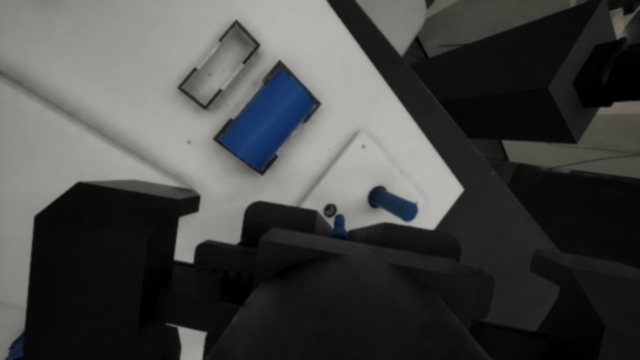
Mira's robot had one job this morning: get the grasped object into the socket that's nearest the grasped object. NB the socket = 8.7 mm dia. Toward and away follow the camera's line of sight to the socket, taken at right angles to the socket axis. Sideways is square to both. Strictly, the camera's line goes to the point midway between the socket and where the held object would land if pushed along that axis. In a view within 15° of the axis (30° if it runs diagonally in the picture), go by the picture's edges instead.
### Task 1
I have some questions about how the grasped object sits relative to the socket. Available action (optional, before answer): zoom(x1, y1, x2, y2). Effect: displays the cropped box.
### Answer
zoom(290, 160, 390, 260)
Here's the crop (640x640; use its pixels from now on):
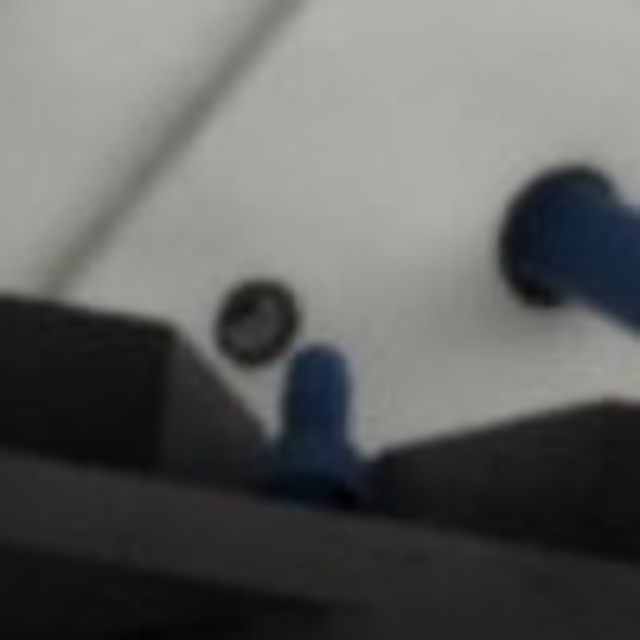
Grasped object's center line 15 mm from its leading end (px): (314, 444)
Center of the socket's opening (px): (257, 324)
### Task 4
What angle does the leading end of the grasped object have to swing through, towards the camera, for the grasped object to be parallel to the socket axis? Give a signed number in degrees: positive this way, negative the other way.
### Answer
14
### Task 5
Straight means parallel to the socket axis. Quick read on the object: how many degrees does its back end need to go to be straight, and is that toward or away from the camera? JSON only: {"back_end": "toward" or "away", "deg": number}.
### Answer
{"back_end": "away", "deg": 14}
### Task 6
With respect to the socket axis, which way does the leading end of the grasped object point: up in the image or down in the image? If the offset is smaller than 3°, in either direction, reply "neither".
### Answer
Up
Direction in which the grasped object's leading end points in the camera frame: [0.12, -0.38, 0.92]
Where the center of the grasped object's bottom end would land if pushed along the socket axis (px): (261, 322)
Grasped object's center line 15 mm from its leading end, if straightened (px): (374, 424)
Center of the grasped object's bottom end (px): (318, 373)
